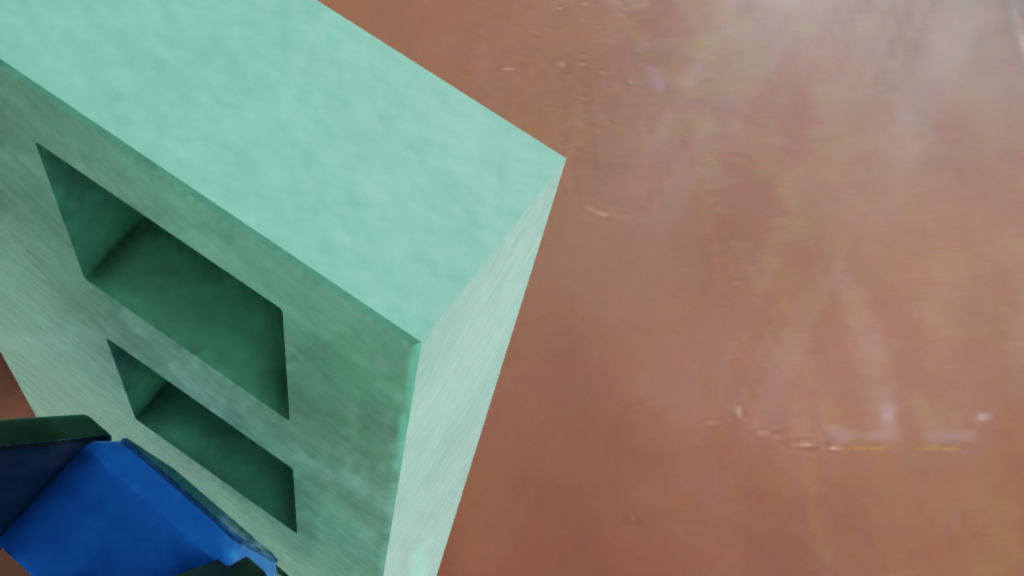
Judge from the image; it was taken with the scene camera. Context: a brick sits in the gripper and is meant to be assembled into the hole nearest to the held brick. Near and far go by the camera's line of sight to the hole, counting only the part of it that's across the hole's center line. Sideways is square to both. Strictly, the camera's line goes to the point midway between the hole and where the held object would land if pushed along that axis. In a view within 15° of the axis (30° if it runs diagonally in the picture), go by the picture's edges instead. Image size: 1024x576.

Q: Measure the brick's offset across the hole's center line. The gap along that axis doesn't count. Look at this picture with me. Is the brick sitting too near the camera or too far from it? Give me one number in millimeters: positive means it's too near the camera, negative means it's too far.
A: +3.4 mm

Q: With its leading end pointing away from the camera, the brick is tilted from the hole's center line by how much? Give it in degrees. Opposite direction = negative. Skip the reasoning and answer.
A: -13.3

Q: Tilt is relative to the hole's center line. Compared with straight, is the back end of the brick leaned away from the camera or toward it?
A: Away from the camera

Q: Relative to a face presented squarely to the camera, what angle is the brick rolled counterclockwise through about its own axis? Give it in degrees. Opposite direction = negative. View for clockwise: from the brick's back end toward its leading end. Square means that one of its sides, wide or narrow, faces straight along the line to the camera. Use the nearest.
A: 20.9

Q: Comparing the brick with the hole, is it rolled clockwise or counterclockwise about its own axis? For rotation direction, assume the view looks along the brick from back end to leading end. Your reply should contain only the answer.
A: Counterclockwise

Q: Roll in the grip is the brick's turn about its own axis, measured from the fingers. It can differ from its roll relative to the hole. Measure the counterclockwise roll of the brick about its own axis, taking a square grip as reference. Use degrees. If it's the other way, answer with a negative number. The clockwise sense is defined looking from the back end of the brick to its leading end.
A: 6.3

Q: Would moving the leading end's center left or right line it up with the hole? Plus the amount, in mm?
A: Left, 5.8 mm

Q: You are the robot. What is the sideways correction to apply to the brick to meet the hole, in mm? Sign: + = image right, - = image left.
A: -5.8 mm

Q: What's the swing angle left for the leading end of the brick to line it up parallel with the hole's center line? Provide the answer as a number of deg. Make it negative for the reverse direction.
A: 1.1

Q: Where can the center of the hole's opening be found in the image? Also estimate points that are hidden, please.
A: (207, 441)

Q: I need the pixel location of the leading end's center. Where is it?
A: (204, 500)

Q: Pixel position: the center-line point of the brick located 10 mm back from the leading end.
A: (162, 548)

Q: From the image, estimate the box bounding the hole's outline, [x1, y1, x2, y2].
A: [105, 337, 297, 534]

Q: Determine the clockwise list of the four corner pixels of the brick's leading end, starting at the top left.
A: (114, 429), (172, 467), (286, 565), (240, 538)

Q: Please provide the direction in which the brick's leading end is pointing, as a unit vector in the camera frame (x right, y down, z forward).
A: [0.63, -0.75, 0.21]

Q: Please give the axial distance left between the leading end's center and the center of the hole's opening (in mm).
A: 8.5 mm

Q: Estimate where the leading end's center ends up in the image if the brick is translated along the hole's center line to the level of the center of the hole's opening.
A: (237, 459)
